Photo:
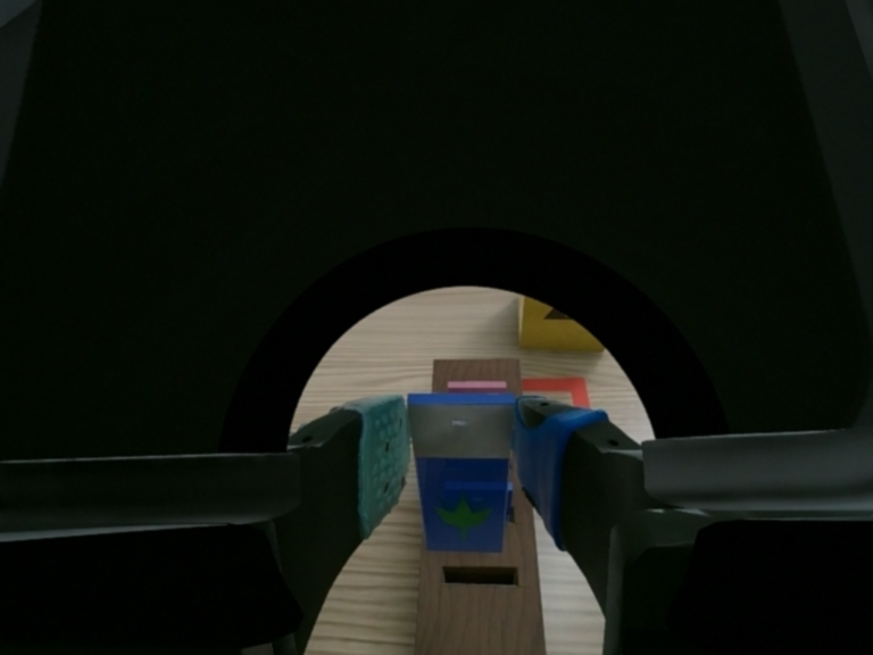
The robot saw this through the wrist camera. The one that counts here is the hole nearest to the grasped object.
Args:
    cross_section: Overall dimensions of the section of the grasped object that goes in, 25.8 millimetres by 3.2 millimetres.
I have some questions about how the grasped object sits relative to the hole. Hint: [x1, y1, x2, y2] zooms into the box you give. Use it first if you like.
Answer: [320, 310, 650, 640]
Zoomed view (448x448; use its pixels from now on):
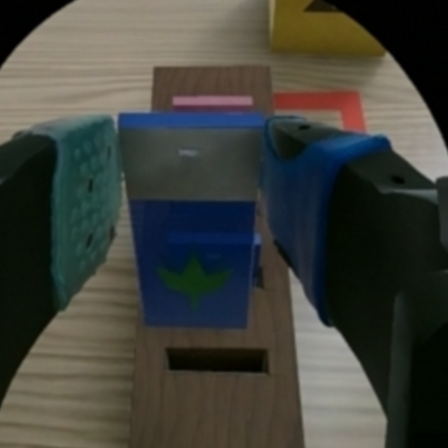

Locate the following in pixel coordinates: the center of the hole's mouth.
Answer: [215, 360]

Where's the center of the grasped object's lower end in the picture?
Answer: [195, 322]

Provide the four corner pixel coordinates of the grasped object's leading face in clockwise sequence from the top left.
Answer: [144, 314], [247, 317], [247, 329], [143, 327]

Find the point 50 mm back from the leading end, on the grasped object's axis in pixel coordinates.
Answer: [192, 204]

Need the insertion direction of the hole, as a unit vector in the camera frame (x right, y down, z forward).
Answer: [0.06, 0.69, 0.72]

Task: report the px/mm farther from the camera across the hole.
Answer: 3.8

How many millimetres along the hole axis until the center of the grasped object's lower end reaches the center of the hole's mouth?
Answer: 30 mm

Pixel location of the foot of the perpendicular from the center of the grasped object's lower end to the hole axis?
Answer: [215, 320]

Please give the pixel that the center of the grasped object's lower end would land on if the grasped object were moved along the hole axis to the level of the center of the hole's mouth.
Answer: [197, 362]

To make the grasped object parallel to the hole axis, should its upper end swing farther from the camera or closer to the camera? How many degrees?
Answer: Closer, 6 deg

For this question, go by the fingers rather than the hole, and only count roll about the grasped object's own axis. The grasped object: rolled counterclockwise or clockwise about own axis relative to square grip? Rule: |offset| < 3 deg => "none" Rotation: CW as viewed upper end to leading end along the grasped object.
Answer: none

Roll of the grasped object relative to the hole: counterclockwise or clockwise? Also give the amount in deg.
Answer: 0 deg

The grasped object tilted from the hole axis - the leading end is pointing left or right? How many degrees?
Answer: Left, 1 deg

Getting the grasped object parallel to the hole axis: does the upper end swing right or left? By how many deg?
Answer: Left, 1 deg
